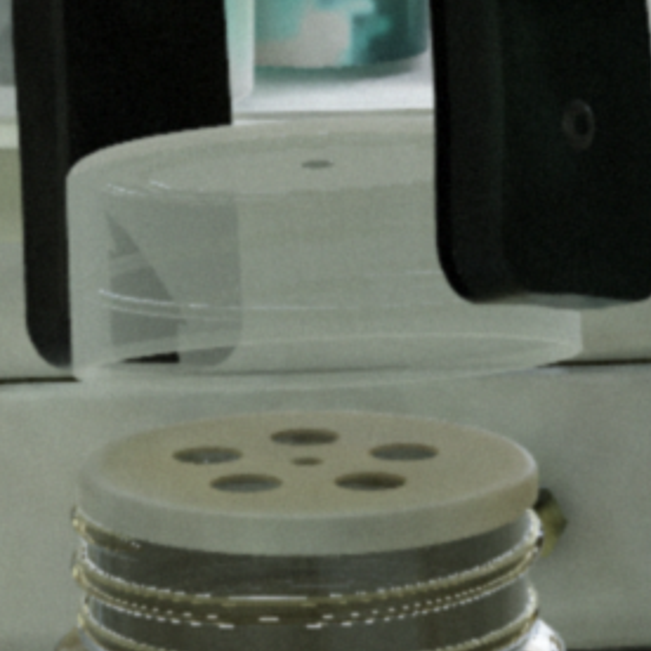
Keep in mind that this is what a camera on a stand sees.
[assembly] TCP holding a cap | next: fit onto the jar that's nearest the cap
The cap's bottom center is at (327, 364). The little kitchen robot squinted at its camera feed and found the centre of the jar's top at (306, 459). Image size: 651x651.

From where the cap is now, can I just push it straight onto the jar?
Not yet. Swing the cap's rear end 2° to the right and 18° toward the viewer, pivoting on its bottom. Move the cap 1.9 mm to the left and 3.9 mm toward the viewer. Then push it straight on.
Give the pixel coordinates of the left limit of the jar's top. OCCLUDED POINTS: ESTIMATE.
(73, 462)
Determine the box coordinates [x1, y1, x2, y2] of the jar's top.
[76, 408, 537, 516]
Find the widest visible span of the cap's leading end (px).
509 px
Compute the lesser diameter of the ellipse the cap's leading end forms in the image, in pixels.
51 px
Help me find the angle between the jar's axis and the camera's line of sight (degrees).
77°
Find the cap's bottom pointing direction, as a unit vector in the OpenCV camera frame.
[0.05, 0.98, -0.17]
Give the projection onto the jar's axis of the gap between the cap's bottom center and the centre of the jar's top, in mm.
7.4 mm
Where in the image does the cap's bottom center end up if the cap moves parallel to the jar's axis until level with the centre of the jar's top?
(328, 448)
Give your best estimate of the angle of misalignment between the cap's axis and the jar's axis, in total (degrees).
18°
